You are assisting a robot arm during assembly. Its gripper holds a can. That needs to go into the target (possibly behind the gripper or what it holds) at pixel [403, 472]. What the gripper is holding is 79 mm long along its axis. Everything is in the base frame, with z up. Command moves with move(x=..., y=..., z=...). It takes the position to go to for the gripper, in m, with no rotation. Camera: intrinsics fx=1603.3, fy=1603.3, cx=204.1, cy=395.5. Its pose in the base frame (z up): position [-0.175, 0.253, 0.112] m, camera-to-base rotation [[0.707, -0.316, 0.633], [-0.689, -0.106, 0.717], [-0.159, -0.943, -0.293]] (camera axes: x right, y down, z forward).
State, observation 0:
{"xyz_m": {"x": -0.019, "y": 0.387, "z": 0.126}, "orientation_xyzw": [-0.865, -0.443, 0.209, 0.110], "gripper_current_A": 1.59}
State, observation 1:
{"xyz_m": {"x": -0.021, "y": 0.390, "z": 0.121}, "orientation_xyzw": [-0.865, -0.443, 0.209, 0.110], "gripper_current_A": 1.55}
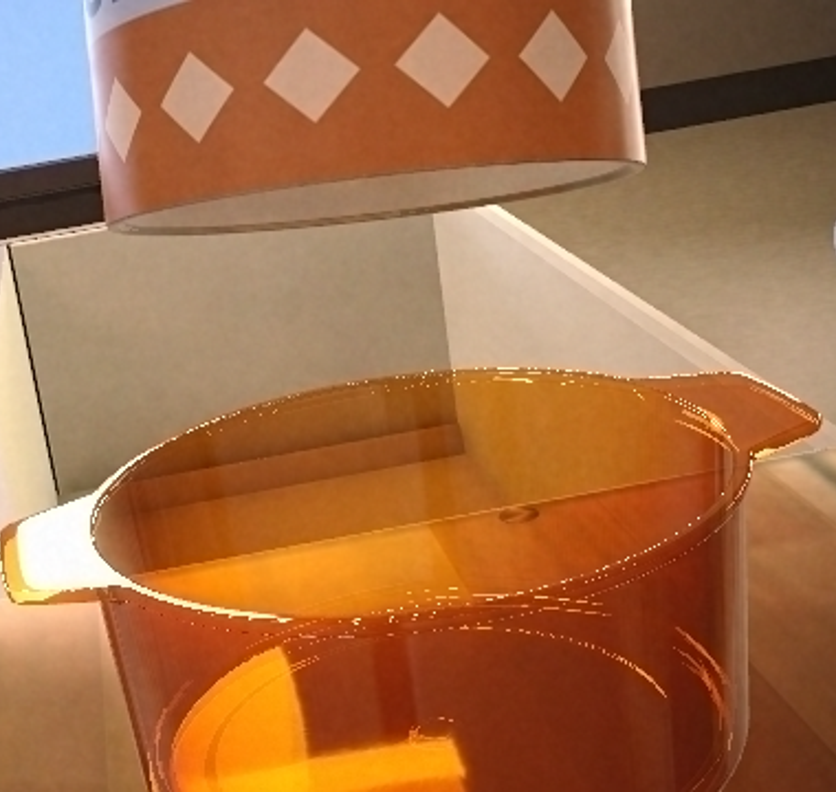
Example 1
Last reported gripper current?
1.55 A
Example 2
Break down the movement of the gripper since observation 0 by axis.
{"x": -0.002, "y": 0.003, "z": -0.005}
